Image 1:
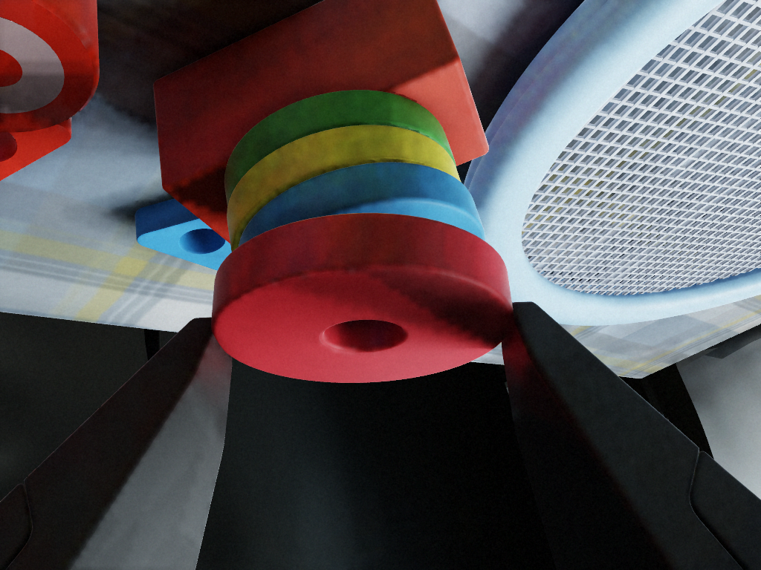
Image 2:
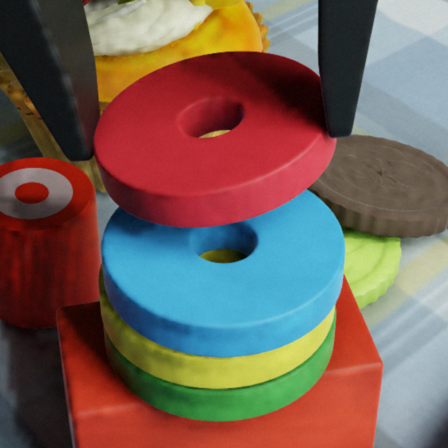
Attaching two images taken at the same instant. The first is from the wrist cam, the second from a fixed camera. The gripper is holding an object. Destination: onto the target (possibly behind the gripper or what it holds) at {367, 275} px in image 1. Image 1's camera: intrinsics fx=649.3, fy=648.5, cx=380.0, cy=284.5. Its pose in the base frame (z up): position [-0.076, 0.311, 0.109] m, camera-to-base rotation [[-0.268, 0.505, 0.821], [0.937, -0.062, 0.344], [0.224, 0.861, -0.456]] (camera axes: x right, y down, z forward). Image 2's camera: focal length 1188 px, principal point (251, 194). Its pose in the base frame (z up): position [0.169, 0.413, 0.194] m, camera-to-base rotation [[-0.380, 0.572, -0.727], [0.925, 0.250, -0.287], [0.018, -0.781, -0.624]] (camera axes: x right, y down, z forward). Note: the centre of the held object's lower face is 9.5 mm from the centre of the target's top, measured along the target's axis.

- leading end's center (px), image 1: (362, 289)
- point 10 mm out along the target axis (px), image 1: (380, 325)
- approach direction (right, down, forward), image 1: [-0.22, -0.86, 0.46]
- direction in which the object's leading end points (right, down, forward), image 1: [-0.04, -0.89, 0.45]
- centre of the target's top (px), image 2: (223, 239)
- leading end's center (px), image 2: (218, 150)
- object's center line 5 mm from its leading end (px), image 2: (213, 129)
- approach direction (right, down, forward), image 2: [-0.02, 0.78, 0.62]
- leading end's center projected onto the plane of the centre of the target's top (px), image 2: (218, 191)
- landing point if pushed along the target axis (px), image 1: (349, 237)

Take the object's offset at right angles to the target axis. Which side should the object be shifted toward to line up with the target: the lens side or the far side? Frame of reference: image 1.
the far side

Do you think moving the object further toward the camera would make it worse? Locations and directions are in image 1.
Yes

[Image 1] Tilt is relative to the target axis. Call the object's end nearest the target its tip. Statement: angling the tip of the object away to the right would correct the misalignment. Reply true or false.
false

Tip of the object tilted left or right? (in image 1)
Right
